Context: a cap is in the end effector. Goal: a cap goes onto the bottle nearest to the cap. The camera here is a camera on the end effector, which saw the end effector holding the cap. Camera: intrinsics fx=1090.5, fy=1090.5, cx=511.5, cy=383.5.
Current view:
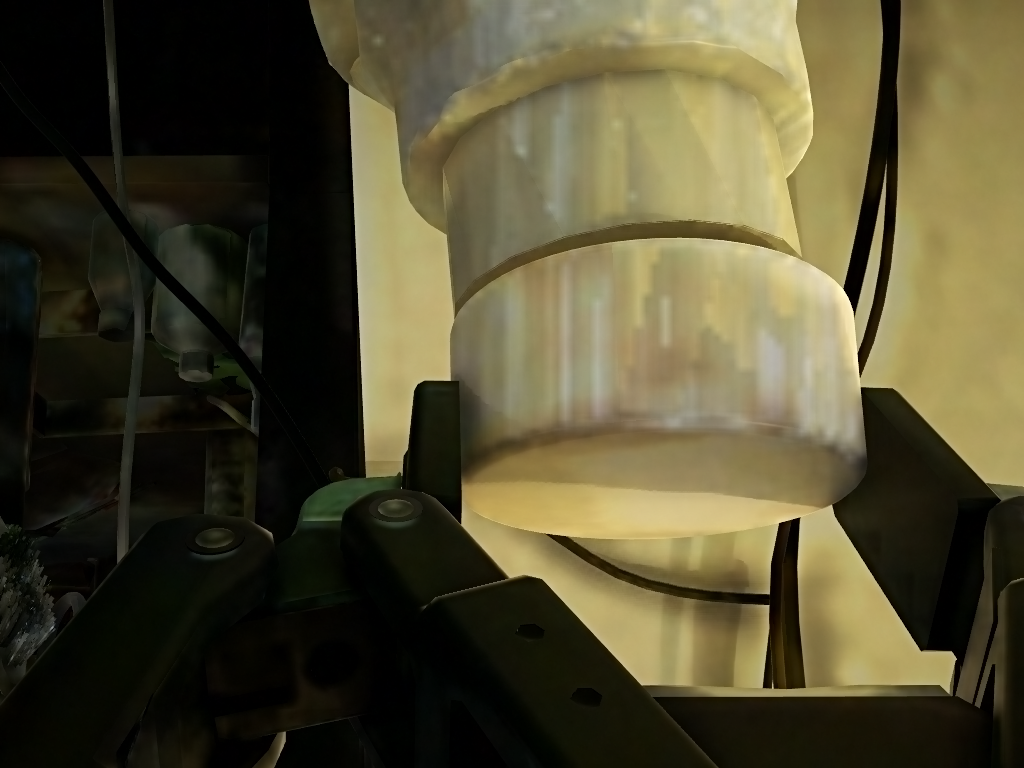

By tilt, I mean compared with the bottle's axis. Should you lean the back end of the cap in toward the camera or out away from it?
away

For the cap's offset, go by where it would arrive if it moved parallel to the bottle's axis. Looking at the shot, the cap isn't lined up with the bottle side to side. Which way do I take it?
Left

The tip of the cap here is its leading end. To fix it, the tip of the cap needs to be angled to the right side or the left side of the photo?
It needs to be angled to the left side.

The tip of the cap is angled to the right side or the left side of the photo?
It is angled to the right side.
